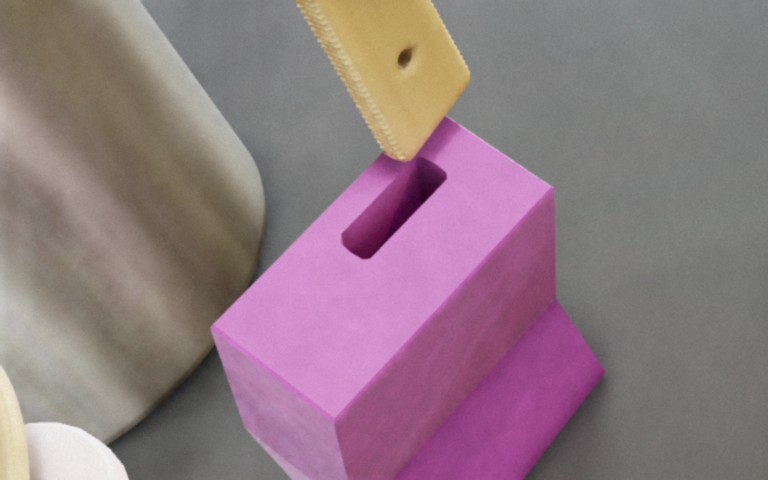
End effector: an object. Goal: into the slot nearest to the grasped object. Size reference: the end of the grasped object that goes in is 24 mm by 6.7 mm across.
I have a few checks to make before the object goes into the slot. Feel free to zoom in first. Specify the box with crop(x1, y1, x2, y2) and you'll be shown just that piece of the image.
crop(210, 0, 670, 460)
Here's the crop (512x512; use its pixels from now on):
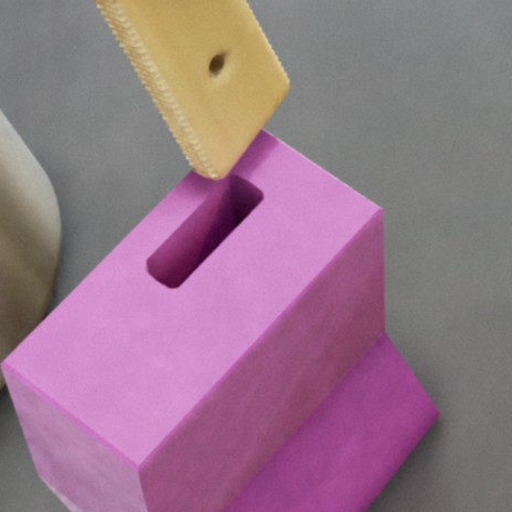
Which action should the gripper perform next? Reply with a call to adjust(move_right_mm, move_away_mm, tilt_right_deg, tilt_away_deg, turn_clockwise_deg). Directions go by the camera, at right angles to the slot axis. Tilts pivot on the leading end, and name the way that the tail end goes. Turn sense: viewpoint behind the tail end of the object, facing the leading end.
adjust(-9.7, -15.4, 15, -6, 5)
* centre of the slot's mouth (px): x=204, y=230
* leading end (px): x=247, y=133
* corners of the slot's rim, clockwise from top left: x=233, y=170, x=268, y=194, x=173, y=292, x=138, y=267
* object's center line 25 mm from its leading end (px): x=197, y=46
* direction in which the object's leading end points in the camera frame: [0.35, 0.53, 0.77]
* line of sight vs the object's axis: 42°
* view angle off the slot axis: 31°
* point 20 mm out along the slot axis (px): x=194, y=169
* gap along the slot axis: 5.6 mm
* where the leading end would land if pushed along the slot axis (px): x=249, y=150
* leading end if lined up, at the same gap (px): x=201, y=214
